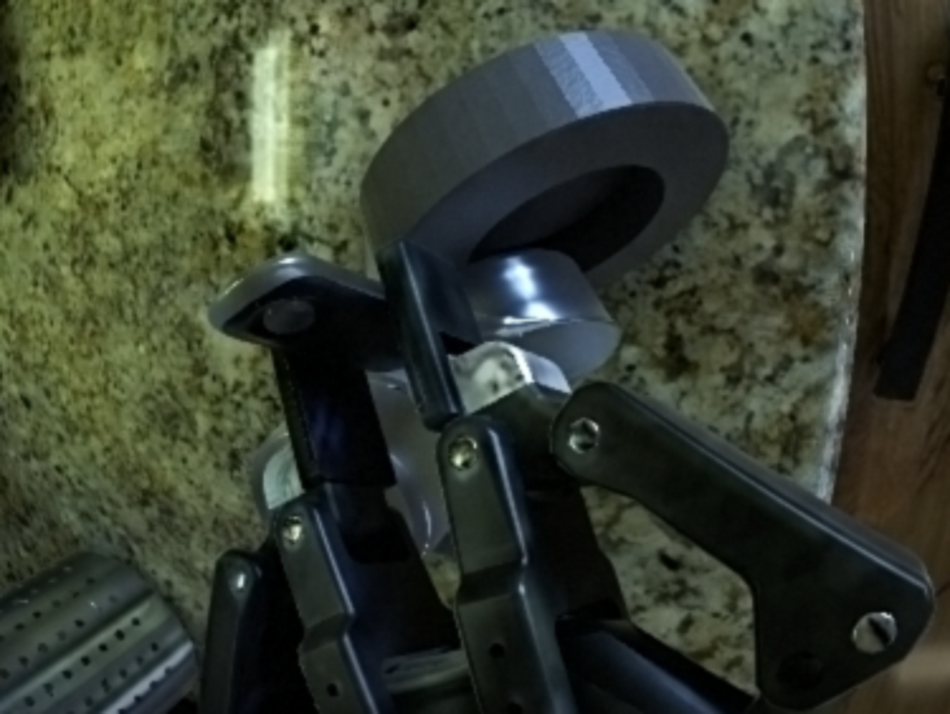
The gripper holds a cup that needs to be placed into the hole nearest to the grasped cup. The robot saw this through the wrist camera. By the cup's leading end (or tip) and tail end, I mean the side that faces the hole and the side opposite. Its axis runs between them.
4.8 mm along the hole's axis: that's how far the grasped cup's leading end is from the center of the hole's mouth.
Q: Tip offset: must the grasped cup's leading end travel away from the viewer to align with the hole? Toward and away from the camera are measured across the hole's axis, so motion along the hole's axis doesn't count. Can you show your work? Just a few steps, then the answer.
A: Leading end at (489, 300), hole at (568, 237)
Gap along the axis ≈ 4.8 mm
Pushed straight in, it lands at (483, 287)
Its miss has a component of 9.2 px away from the viewer
Scale that way ≈ 1.39 px/mm
Offset = 9.2 / 1.39 = 6.6 mm
Final answer: No

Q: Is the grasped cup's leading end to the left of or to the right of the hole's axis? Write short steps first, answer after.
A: Leading end at (489, 300), hole at (568, 237)
Gap along the axis ≈ 4.8 mm
Pushed straight in, it lands at (483, 287)
Its miss has a component of 98.4 px to the left
Scale that way ≈ 3.48 px/mm
Offset = 98.4 / 3.48 = 28.3 mm
Final answer: Left

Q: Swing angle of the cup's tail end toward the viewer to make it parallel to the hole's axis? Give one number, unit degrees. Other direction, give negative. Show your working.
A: Leading end at (489, 300)
10 mm back along its center line: (502, 330)
If it were straight, that would be at (502, 330)
The difference has a component of 0.7 px toward the viewer
At about 1.2 px/mm, that's 0.7 / 1.2 = 0.6 mm
Its tail end leans asin(0.6 / 10) = 3° that way, so its leading end points away from the viewer
Final answer: -3

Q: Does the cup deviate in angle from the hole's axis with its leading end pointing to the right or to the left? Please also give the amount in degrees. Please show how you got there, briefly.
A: Leading end at (489, 300)
10 mm back along its center line: (502, 330)
If it were straight, that would be at (502, 330)
The difference has a component of 0.3 px to the left
At about 3.54 px/mm, that's 0.3 / 3.54 = 0.1 mm
Its tail end leans asin(0.1 / 10) = 1° that way, so its leading end points to the right
Final answer: Right, 1°

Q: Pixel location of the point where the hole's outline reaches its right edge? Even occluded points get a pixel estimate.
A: (665, 188)

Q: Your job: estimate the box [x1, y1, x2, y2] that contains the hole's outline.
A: [465, 165, 664, 296]

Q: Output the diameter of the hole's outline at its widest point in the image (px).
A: 221 px

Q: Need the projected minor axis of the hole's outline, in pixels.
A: 91 px
